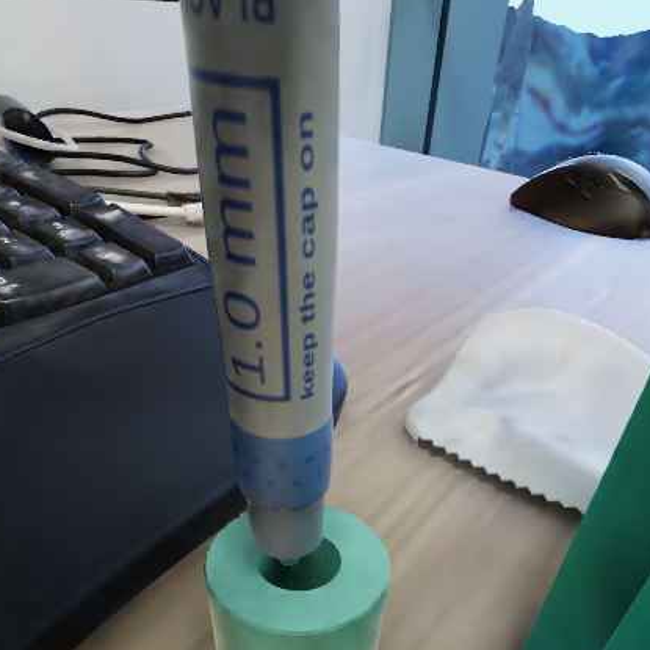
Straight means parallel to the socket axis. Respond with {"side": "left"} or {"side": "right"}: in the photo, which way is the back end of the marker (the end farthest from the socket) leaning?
{"side": "left"}
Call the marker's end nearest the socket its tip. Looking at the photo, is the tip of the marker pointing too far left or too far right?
It's pointing too far right.
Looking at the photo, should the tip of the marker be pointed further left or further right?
It should be pointed further left.
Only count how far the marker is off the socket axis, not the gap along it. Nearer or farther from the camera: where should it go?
farther
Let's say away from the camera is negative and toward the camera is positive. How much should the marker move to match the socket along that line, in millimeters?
-3 mm
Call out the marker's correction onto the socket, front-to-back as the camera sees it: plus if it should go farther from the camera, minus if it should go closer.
+3 mm
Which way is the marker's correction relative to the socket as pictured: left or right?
Right
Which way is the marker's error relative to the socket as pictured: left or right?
Left
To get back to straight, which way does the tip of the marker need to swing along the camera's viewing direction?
Toward the camera
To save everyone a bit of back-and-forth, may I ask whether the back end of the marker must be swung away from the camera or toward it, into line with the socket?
Away
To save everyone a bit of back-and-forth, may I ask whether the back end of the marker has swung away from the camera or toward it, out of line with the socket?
Toward
